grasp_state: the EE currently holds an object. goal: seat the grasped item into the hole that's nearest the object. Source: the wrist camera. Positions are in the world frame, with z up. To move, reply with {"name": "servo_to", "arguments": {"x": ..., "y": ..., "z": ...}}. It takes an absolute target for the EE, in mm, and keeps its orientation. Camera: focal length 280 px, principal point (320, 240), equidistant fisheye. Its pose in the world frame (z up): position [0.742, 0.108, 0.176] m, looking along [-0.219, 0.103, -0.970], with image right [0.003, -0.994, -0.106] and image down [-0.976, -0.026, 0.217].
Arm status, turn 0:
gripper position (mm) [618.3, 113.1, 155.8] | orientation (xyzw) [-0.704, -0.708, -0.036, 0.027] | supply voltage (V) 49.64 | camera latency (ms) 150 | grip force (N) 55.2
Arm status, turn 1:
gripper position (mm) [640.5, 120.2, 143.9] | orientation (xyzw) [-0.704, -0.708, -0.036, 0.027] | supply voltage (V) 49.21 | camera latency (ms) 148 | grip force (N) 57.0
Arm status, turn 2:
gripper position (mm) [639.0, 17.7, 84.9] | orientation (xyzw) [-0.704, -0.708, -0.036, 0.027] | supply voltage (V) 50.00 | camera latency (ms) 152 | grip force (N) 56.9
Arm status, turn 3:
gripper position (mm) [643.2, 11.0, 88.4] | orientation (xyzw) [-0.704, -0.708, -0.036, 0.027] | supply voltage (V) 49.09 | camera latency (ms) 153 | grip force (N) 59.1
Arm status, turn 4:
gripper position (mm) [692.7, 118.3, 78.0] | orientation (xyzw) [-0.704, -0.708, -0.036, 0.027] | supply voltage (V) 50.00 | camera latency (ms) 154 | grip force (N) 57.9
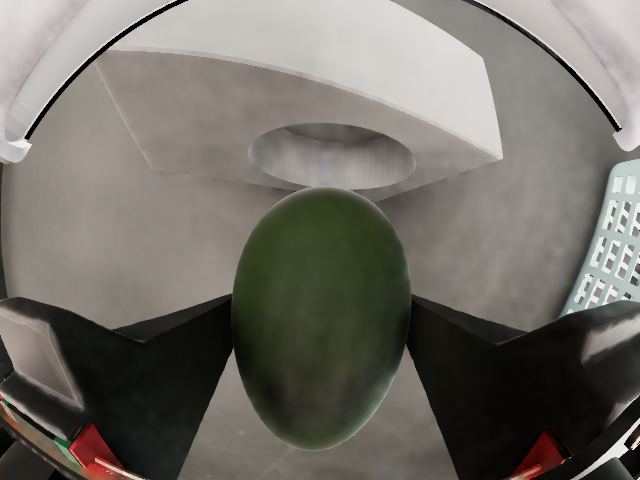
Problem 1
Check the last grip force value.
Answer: 57.9 N
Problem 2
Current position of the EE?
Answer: [692.7, 118.3, 78.0]
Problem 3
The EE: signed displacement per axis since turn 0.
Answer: [74.4, 5.2, -77.8]
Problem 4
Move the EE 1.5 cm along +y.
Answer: {"name": "servo_to", "arguments": {"x": 692.7, "y": 133.3, "z": 78.0}}
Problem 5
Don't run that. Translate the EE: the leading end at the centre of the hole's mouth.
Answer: {"name": "servo_to", "arguments": {"x": 702.5, "y": 117.8, "z": 80.6}}
